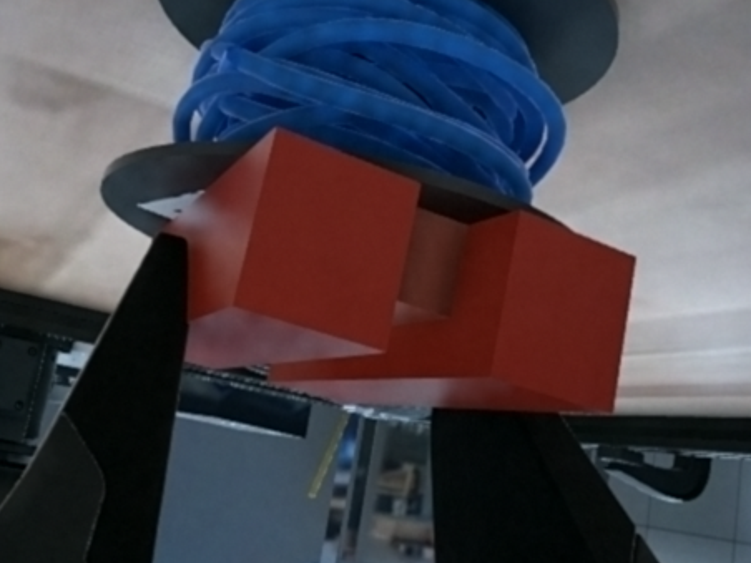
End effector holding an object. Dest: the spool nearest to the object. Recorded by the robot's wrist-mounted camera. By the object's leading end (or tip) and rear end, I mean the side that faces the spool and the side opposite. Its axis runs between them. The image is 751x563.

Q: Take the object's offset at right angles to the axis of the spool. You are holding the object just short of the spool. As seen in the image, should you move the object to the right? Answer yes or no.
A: No

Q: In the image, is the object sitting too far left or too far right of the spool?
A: Right

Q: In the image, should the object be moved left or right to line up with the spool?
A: Left

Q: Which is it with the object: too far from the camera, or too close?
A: Too close to the camera, 9.1 mm.

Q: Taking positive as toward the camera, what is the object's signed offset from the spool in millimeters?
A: +9.1 mm

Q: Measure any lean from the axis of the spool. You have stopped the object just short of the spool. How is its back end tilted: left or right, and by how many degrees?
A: Left, 2°
